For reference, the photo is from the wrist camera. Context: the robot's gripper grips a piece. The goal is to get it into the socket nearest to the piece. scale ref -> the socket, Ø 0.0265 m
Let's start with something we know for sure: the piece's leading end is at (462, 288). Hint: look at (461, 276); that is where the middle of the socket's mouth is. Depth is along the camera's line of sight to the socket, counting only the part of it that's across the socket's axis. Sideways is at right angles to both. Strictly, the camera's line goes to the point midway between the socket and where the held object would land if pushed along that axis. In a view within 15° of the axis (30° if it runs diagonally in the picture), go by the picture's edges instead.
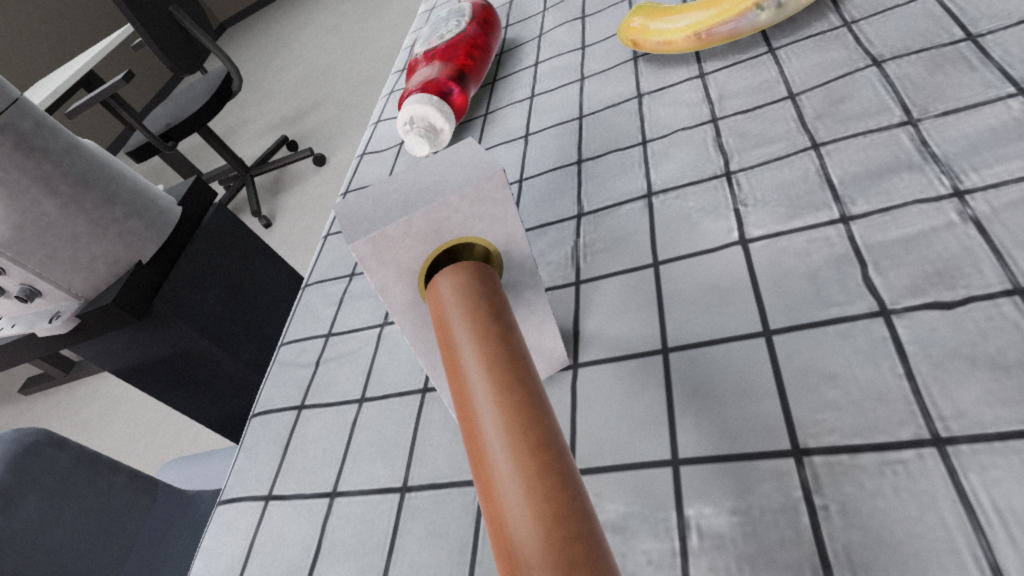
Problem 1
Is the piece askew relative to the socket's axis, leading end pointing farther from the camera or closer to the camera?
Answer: closer

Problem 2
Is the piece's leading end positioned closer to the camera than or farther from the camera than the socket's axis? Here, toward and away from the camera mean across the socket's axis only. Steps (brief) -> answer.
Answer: Leading end at (462, 288), socket at (461, 276)
Gap along the axis ≈ 3.3 mm
Pushed straight in, it lands at (459, 283)
Its miss has a component of 4.5 px farther from the camera
Scale that way ≈ 2.31 px/mm
Offset = 4.5 / 2.31 = 1.9 mm
Answer: farther

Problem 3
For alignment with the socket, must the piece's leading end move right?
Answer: yes

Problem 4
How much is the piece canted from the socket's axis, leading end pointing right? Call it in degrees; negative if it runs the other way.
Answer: 10

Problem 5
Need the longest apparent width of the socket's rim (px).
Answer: 78 px

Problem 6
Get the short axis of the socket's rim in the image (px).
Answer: 61 px

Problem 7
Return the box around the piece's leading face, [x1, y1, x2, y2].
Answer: [424, 258, 499, 315]

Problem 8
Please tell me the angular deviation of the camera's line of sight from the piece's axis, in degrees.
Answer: 45°

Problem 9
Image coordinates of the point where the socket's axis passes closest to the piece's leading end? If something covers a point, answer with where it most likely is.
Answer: (465, 281)

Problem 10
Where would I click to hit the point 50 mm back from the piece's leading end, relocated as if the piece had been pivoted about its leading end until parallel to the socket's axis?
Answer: (524, 385)
